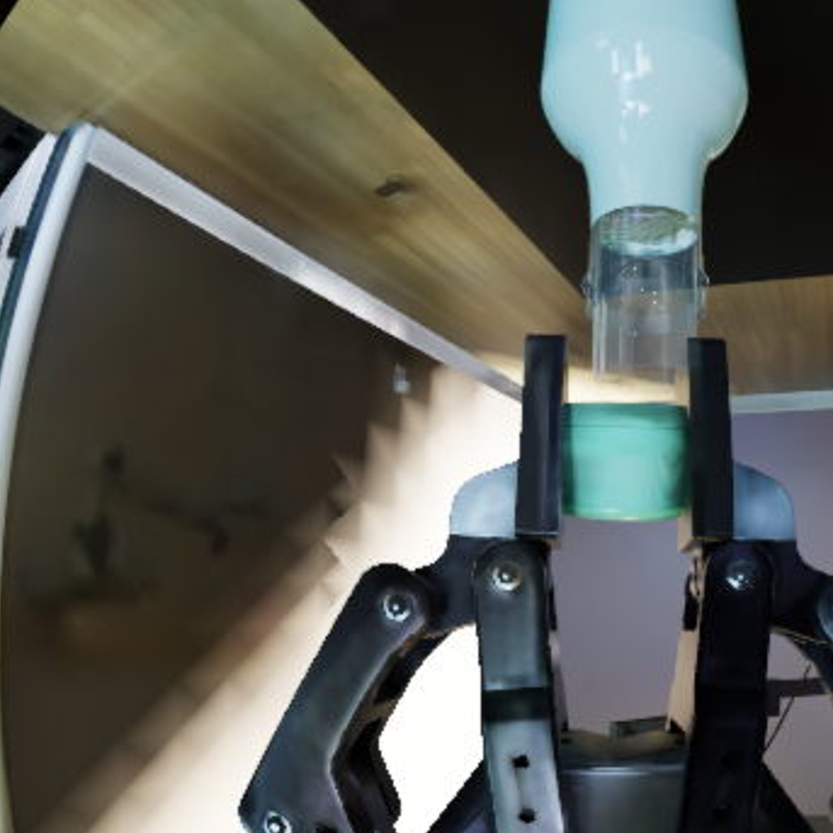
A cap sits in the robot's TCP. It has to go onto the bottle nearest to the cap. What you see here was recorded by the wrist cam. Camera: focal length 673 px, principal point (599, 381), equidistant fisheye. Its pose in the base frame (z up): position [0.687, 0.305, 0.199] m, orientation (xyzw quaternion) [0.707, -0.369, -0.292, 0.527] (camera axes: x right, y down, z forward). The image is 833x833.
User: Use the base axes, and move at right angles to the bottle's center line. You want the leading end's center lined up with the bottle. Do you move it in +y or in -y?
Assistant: -y

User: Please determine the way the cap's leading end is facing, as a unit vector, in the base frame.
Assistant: [0.15, 0.09, -0.98]

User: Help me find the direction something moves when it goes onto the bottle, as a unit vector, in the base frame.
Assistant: [0.00, 0.00, -1.00]

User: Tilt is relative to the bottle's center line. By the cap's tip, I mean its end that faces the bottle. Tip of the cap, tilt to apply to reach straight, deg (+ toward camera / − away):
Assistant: -10°

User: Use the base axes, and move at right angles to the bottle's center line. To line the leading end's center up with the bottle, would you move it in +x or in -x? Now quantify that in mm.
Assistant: +x, 3.8 mm

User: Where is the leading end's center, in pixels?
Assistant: (624, 406)

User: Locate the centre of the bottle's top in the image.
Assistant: (645, 380)

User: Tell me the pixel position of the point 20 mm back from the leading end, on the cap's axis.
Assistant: (621, 511)

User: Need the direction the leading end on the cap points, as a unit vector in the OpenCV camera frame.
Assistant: [0.03, -0.99, 0.10]

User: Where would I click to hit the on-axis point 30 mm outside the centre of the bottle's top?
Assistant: (643, 540)

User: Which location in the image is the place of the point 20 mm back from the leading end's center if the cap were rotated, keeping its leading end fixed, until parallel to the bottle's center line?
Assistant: (622, 511)

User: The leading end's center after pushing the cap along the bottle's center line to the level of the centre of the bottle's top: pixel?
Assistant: (625, 382)
